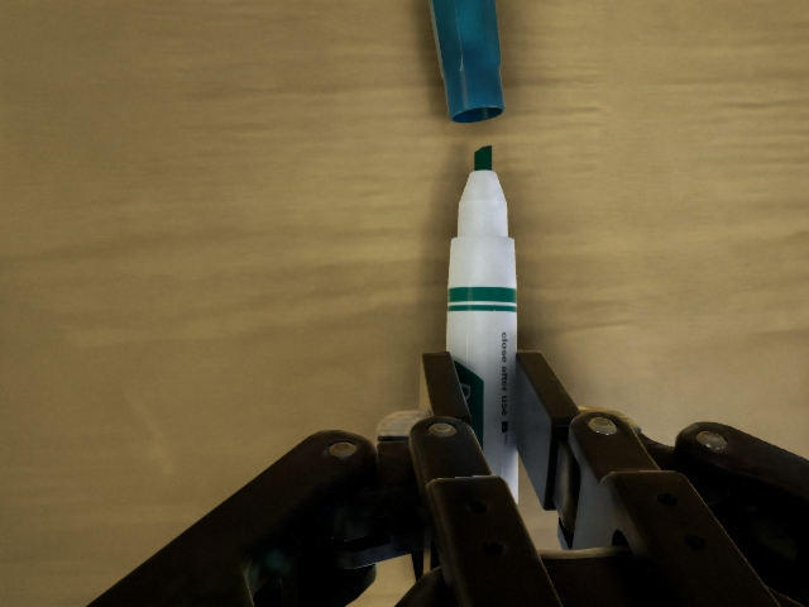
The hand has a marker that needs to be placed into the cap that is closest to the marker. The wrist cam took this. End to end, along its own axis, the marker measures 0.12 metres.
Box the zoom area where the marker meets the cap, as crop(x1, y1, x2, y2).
crop(380, 70, 580, 270)
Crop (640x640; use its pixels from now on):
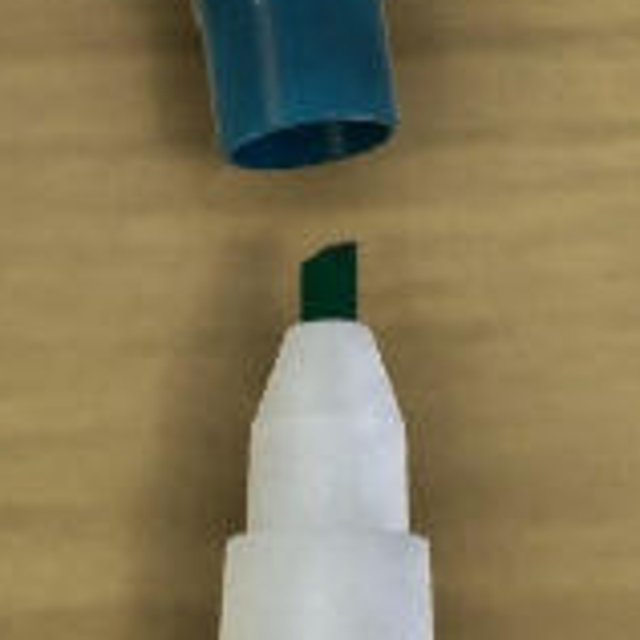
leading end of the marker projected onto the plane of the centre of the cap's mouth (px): (320, 134)
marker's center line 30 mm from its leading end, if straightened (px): (385, 611)
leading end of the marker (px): (334, 238)
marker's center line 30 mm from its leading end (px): (331, 613)
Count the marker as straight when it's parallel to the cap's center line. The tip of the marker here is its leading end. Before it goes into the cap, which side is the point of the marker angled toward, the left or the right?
It's angled toward the right.
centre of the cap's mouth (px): (309, 144)
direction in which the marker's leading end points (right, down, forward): [0.02, -1.00, 0.06]
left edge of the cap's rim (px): (229, 158)
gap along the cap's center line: 8 mm
